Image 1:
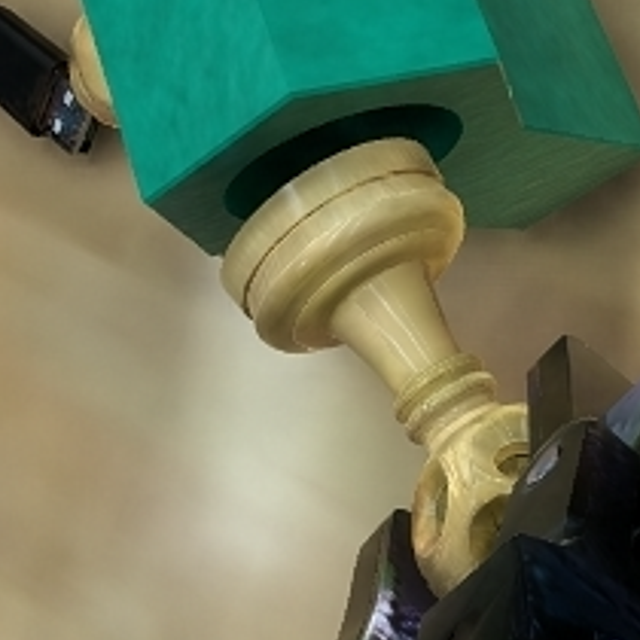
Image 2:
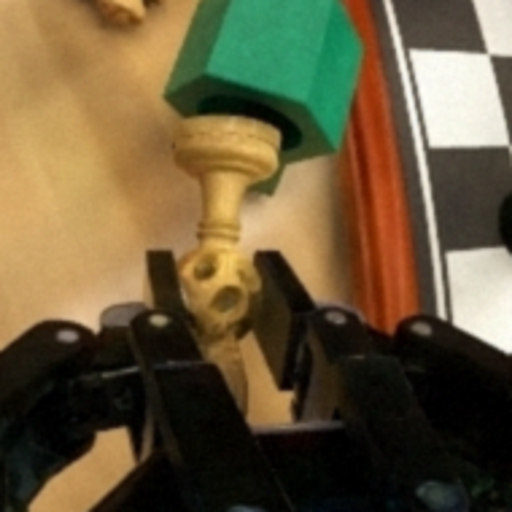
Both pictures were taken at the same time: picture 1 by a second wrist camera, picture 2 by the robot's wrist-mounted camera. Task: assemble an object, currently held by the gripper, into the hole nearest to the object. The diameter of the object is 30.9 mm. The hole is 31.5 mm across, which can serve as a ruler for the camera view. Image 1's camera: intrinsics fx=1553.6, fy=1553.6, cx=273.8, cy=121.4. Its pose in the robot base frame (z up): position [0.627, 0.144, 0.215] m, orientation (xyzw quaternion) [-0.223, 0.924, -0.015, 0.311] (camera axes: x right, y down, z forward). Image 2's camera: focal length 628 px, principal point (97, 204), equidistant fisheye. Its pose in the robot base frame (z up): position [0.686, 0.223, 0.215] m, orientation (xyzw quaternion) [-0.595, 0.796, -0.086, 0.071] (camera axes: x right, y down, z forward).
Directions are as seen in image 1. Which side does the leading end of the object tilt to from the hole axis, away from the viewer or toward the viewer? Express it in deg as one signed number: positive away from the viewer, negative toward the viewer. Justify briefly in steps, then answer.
If it were straight, the object would be seen about 71° from end-on
It's seen about 65° from end-on
Its back end leans 71 - 65 = 6° toward the viewer, so its leading end points away from the viewer
=> +6

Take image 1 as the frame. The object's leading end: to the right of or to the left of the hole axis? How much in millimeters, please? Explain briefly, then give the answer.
Leading end at (327, 222), hole at (343, 167)
Gap along the axis ≈ 5.1 mm
Pushed straight in, it lands at (314, 186)
Its miss has a component of 33.9 px to the left
Scale that way ≈ 7.93 px/mm
Offset = 33.9 / 7.93 = 4.3 mm
=> Left, 4.3 mm

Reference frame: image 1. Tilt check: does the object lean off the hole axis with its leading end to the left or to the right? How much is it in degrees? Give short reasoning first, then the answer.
Leading end at (327, 222)
30 mm back along its center line: (460, 415)
If it were straight, that would be at (407, 449)
The difference has a component of 61.7 px to the right
At about 8.52 px/mm, that's 61.7 / 8.52 = 7.2 mm
Its back end leans asin(7.2 / 30) = 14° that way, so its leading end points to the left
=> Left, 14 deg
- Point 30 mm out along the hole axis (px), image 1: (424, 391)
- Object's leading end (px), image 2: (225, 134)
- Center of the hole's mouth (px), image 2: (249, 124)
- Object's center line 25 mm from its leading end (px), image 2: (220, 222)
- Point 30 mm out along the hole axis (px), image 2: (215, 222)
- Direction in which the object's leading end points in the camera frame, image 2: [0.11, -0.97, 0.20]
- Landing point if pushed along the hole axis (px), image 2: (231, 119)
